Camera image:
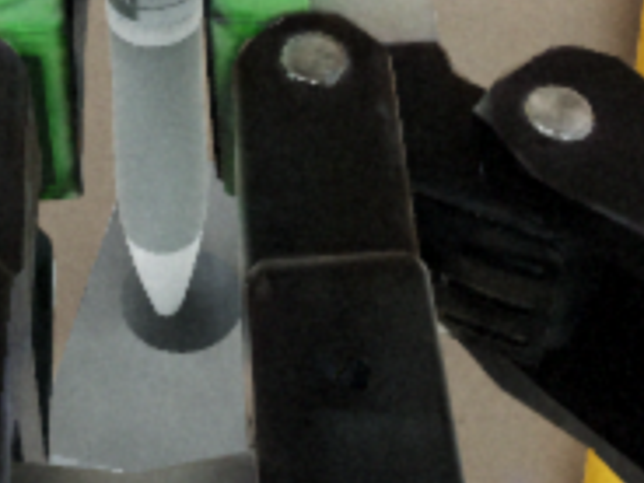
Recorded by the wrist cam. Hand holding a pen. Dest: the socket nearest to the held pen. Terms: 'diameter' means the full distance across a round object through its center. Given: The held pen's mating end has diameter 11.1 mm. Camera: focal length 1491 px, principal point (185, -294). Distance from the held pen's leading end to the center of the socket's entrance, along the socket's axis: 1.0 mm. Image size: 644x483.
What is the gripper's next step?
Move the pen 1.9 mm to the right and 1.7 mm further from the camera. Then push it straight in.
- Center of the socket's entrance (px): (181, 298)
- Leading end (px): (166, 305)
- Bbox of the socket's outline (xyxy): [120, 247, 242, 352]
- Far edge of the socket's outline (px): (180, 246)
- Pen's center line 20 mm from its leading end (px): (162, 199)
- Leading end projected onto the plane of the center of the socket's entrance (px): (166, 310)
